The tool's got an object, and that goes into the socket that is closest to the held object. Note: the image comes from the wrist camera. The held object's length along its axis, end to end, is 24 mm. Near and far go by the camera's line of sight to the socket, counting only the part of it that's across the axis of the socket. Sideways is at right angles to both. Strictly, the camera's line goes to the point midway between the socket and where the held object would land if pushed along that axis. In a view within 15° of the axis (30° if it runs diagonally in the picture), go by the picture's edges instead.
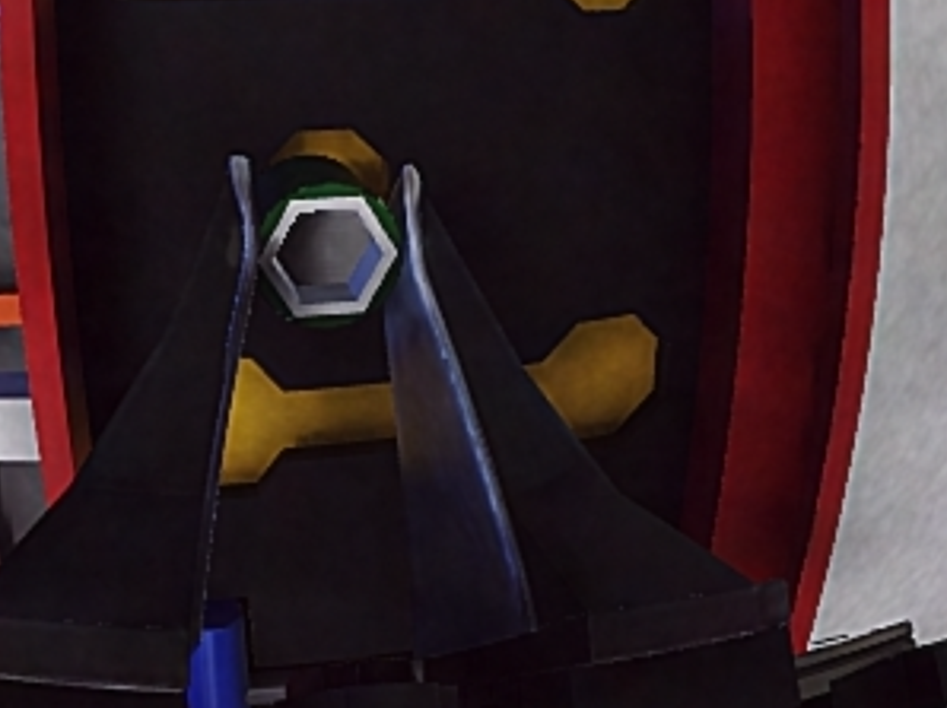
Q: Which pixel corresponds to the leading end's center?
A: (307, 218)
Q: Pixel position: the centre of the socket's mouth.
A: (325, 194)
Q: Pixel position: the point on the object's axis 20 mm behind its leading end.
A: (324, 250)
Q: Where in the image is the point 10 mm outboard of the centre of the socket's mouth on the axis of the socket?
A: (333, 206)
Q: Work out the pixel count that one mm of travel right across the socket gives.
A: 5.4
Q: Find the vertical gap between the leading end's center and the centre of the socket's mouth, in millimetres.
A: 16.6 mm
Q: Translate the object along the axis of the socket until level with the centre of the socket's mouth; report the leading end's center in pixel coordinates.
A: (296, 196)
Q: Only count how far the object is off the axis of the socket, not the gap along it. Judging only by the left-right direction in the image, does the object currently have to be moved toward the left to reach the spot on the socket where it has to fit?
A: No
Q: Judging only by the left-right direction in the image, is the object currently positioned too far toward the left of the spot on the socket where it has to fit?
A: Yes
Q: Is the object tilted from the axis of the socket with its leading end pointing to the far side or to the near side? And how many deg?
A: Far side, 1°
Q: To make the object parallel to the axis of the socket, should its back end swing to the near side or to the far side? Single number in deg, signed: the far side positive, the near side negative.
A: 1
